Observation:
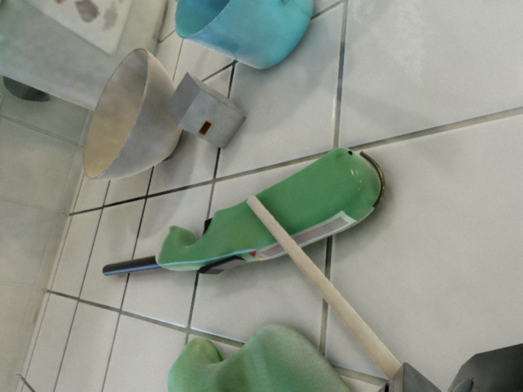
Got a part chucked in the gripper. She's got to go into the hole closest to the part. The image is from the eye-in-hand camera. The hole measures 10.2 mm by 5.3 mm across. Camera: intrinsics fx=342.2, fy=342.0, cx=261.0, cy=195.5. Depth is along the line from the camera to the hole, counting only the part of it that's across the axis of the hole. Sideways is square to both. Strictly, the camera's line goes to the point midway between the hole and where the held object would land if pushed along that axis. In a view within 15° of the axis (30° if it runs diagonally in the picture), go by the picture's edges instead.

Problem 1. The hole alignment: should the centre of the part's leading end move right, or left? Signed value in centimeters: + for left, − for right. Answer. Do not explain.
-0.20

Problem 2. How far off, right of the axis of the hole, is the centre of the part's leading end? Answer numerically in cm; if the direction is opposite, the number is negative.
-0.20

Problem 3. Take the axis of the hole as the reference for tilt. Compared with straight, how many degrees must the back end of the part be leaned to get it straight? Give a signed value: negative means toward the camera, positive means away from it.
+6°

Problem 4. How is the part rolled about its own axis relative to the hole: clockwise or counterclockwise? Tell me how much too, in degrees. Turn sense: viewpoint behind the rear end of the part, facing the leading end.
Hard to tell from this view: probably between 6 degrees clockwise and 26 degrees counterclockwise. I'd look again from closer, or from another side.

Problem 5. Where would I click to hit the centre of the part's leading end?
(249, 198)

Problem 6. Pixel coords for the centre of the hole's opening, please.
(205, 128)

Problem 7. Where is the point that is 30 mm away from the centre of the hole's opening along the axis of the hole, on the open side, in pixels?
(218, 147)

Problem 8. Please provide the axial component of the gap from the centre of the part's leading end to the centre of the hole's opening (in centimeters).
8.70 cm

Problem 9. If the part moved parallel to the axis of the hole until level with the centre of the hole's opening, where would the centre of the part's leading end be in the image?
(203, 129)

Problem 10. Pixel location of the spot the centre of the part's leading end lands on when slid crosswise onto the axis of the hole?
(252, 196)

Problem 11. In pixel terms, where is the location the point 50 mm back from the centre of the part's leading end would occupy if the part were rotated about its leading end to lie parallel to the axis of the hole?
(292, 260)

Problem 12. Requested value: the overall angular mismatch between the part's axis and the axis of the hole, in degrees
7 degrees
